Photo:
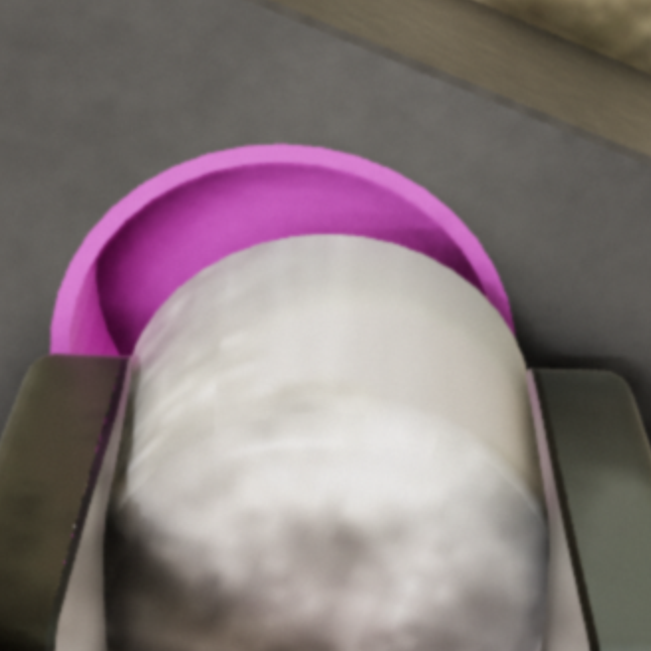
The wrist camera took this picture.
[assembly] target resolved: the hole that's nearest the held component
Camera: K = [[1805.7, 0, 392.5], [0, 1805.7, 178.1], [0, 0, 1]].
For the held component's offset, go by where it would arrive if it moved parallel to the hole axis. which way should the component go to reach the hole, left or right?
left
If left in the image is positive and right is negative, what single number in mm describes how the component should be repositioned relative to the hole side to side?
+3.4 mm
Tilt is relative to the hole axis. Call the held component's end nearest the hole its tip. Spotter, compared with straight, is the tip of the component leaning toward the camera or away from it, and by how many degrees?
Toward the camera, 3.3°
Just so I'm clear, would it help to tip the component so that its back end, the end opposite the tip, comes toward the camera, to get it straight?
Yes
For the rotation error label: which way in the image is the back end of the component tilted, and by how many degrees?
Right, 1.5°
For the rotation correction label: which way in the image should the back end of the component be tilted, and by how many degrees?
Left, 1.5°
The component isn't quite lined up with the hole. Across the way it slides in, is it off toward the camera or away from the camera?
away
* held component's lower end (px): [327, 415]
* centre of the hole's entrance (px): [283, 360]
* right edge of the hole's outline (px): [496, 376]
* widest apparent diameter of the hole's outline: 428 px
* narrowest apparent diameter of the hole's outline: 377 px
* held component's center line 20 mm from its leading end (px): [326, 600]
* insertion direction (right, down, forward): [-0.01, -0.38, 0.92]
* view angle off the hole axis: 28.3 degrees
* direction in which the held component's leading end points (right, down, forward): [-0.03, -0.44, 0.90]
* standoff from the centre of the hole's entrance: 4.7 mm
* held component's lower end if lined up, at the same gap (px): [280, 392]
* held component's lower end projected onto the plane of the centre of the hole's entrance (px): [329, 382]
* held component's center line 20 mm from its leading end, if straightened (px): [318, 584]
